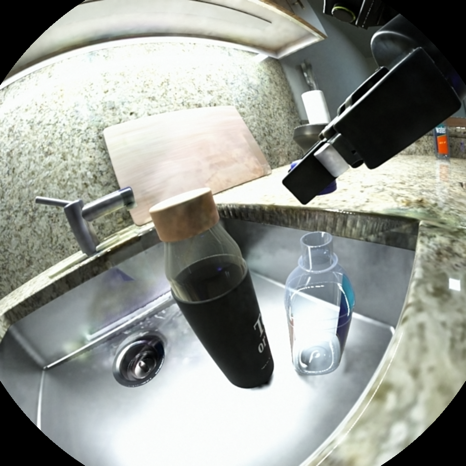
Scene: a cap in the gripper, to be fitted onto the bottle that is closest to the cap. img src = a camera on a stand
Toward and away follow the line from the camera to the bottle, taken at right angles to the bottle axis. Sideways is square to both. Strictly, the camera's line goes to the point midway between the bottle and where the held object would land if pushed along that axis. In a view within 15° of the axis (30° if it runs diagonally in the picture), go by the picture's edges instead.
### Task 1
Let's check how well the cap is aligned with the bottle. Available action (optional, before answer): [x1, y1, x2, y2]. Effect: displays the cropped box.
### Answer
[280, 180, 380, 280]
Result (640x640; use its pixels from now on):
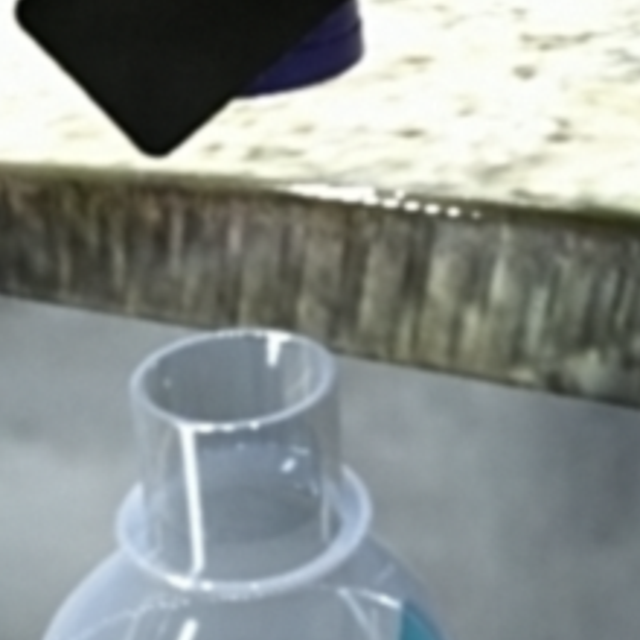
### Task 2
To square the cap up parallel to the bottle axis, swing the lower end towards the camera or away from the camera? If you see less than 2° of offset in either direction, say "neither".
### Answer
neither
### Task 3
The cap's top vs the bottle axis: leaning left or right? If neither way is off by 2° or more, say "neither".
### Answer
neither
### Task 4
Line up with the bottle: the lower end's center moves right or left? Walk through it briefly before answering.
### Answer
Lower end at (230, 63), bottle at (234, 376)
Gap along the axis ≈ 35.3 mm
Pushed straight on, it lands at (262, 349)
Its miss has a component of 30.8 px right
Scale that way ≈ 8.16 px/mm
Offset = 30.8 / 8.16 = 3.8 mm
=> Left
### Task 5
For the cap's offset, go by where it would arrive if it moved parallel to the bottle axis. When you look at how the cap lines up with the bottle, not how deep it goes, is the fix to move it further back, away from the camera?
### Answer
No
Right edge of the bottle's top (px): (339, 367)
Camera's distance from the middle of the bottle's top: 14.6 cm
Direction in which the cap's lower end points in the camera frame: [0.26, 0.89, 0.38]
